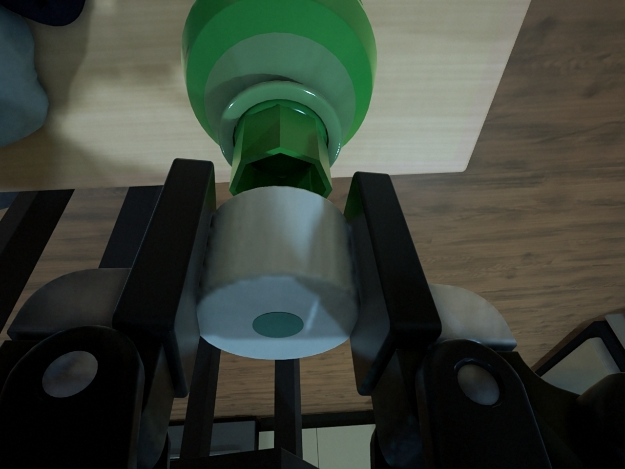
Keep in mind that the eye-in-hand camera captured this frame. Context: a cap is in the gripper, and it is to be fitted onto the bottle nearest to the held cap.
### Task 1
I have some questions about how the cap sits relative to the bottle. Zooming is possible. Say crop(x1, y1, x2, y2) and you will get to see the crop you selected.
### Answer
crop(90, 110, 410, 430)
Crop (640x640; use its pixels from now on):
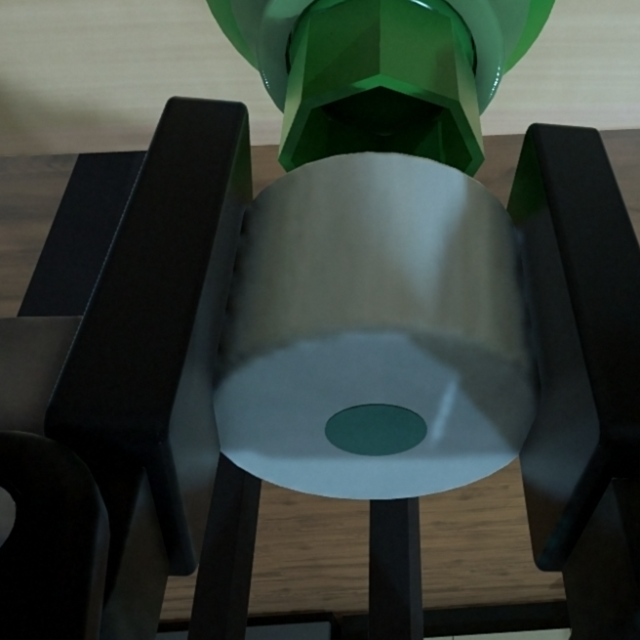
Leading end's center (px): (379, 256)
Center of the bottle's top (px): (382, 159)
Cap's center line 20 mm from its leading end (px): (376, 424)
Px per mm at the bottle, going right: 8.4
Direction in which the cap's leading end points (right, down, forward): [-0.05, -0.74, 0.67]
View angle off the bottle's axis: 43 degrees
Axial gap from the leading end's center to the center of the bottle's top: 15.2 mm
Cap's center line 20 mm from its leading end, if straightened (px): (378, 428)
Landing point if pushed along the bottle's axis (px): (379, 159)
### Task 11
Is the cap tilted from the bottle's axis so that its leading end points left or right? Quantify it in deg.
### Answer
Right, 1 degree
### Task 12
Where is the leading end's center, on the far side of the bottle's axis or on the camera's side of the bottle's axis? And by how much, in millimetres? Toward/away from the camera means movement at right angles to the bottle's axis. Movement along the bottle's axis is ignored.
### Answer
Camera's side, 0.1 mm
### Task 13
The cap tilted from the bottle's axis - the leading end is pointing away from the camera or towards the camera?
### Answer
Away
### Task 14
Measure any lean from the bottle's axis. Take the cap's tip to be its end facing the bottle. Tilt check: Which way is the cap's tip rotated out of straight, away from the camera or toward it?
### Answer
The tip is rotated 2° away from the camera.
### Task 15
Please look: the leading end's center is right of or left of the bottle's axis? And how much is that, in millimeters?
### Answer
Left, 0.3 mm
